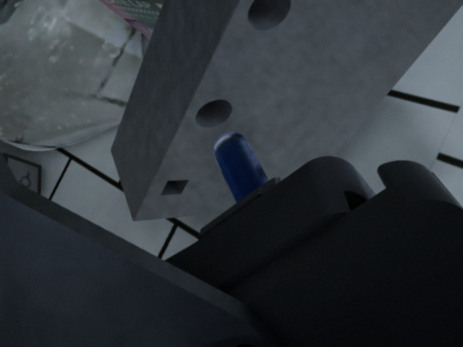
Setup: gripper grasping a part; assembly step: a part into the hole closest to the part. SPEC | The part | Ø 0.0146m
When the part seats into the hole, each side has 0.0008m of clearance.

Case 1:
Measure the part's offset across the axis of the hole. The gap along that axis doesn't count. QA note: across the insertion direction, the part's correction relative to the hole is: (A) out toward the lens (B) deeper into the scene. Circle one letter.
B
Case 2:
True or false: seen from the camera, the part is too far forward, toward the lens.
True
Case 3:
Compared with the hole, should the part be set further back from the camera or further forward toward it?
Further back
